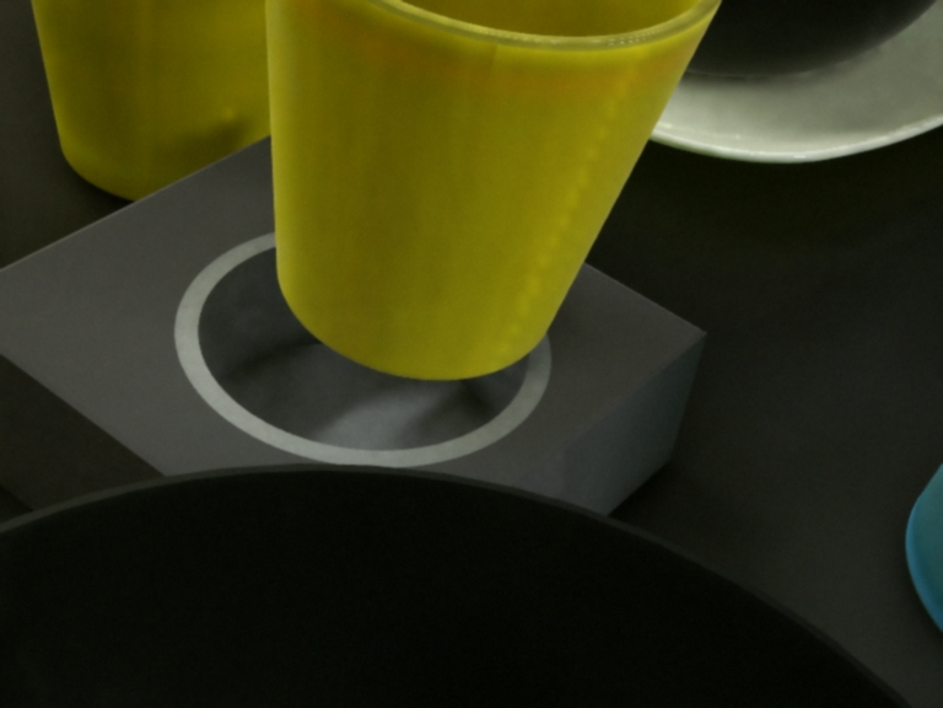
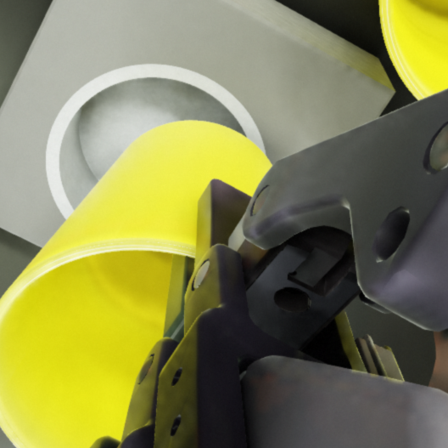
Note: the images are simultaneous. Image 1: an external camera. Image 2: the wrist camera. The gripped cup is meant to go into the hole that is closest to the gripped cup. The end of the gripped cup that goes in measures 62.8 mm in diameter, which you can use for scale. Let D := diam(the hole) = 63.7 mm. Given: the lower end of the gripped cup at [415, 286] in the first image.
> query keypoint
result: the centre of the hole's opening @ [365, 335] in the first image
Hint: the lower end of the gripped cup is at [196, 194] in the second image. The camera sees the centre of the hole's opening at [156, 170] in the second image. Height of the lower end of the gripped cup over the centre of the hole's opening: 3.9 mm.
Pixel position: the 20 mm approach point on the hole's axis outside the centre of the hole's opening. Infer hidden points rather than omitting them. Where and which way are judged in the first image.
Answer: [375, 252]
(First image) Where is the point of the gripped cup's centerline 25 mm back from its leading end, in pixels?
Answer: [438, 186]
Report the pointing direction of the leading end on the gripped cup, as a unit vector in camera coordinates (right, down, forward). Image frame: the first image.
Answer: [-0.19, 0.72, 0.67]
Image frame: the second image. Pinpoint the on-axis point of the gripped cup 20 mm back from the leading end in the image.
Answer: [188, 229]
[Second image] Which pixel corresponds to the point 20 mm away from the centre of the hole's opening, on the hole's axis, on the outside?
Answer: [147, 198]
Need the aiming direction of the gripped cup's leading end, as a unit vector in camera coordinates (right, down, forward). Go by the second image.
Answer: [0.07, -0.38, 0.92]
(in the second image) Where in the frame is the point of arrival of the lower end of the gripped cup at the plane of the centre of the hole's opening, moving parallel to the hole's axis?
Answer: [197, 189]
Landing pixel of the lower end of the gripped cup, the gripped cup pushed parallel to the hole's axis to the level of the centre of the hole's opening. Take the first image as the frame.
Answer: [413, 301]
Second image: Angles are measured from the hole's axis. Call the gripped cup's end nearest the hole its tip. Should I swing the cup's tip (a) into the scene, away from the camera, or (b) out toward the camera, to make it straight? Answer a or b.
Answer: a
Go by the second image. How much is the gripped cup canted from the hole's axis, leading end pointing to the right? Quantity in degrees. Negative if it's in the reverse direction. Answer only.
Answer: 1.6
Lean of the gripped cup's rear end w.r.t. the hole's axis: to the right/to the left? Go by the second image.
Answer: left
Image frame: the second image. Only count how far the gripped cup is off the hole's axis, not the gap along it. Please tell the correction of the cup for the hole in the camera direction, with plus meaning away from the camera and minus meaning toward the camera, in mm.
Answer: -3.6 mm
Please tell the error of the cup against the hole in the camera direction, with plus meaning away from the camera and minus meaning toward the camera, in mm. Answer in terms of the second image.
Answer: +3.6 mm
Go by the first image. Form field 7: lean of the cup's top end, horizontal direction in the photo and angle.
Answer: Right, 3.4°
